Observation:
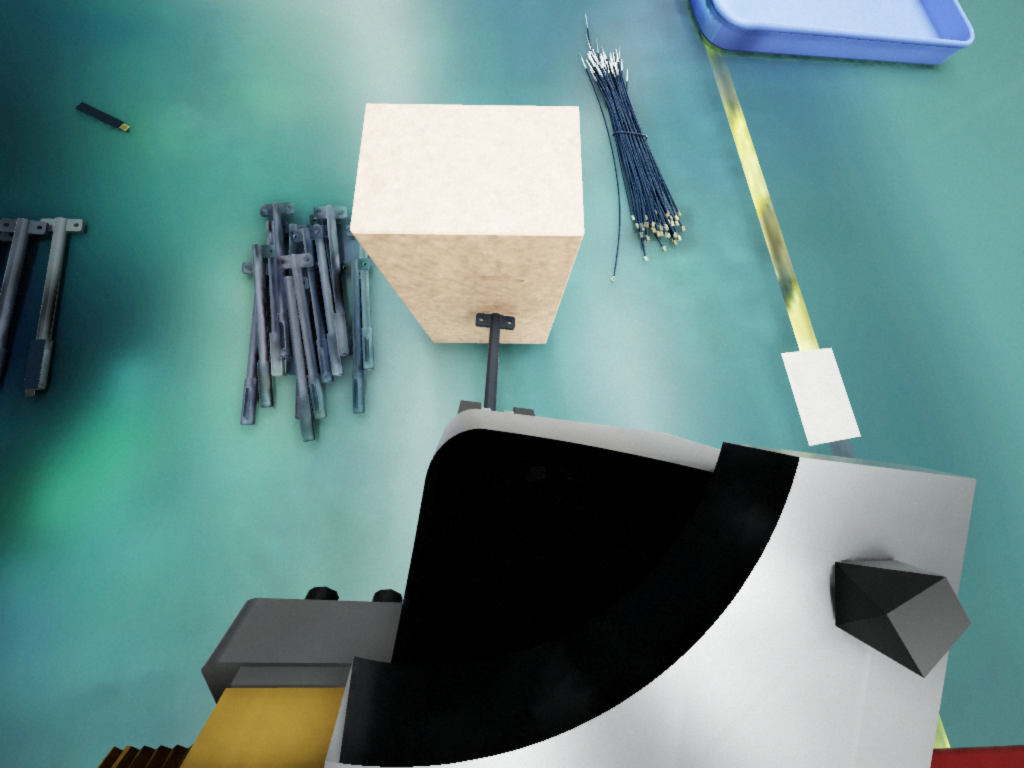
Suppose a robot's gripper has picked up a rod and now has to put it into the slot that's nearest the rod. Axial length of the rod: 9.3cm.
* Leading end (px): (495, 315)
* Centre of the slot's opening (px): (501, 312)
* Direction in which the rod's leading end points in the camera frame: [0.02, -0.86, 0.51]
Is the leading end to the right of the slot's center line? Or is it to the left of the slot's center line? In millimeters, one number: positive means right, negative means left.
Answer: -2.4
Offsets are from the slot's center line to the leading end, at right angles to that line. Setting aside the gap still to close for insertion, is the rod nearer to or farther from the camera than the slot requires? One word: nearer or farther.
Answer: nearer
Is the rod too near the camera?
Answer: Yes
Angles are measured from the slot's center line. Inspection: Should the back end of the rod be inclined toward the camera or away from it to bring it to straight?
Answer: The back end should be inclined 19° away from the camera.
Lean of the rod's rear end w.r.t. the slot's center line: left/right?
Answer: Left
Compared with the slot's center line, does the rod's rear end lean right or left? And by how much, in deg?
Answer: 2° left
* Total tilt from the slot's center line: 19°
